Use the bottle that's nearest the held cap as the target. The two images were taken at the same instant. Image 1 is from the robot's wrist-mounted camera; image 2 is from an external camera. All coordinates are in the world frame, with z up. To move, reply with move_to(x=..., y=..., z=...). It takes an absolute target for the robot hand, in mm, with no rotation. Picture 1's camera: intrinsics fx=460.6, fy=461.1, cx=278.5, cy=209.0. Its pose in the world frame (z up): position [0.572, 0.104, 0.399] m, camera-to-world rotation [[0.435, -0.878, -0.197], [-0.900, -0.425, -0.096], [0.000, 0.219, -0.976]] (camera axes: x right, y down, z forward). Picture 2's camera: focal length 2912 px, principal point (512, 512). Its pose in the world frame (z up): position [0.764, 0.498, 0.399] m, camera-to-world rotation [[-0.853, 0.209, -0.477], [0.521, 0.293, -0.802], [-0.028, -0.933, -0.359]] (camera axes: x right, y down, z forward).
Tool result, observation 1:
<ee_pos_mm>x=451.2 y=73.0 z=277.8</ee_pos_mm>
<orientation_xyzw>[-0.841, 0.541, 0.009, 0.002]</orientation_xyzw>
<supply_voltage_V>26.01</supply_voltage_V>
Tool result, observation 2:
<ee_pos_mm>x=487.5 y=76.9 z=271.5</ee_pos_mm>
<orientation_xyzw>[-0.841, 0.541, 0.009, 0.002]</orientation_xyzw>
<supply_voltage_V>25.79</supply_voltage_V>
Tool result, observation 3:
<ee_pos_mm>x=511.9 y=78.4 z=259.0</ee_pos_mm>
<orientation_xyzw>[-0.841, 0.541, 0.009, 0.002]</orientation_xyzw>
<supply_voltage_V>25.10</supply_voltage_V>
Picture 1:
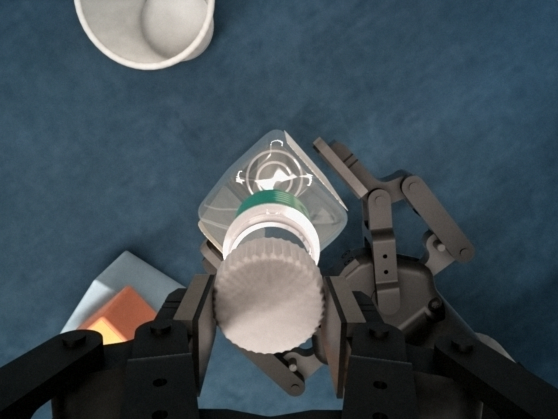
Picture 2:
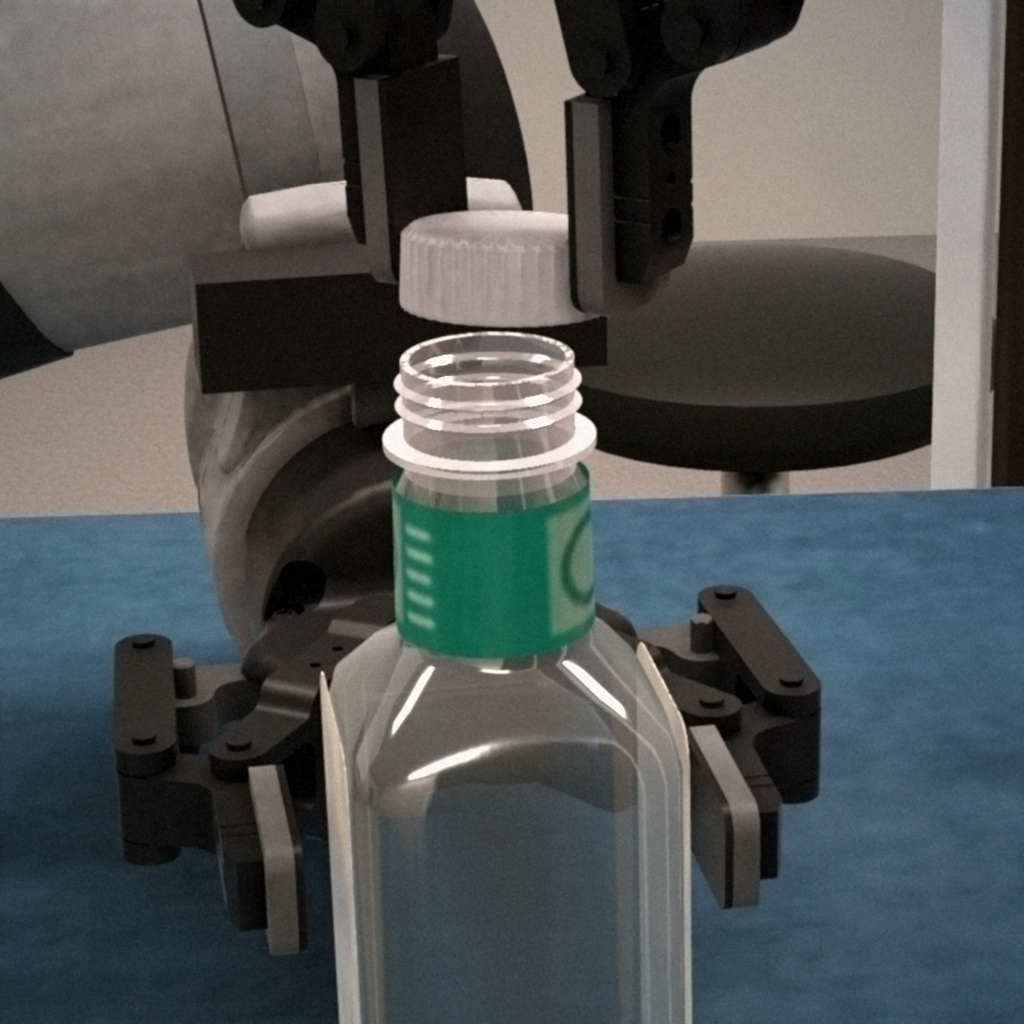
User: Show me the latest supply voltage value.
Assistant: 25.10 V
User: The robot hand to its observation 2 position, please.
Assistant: move_to(x=487.5, y=76.9, z=271.5)
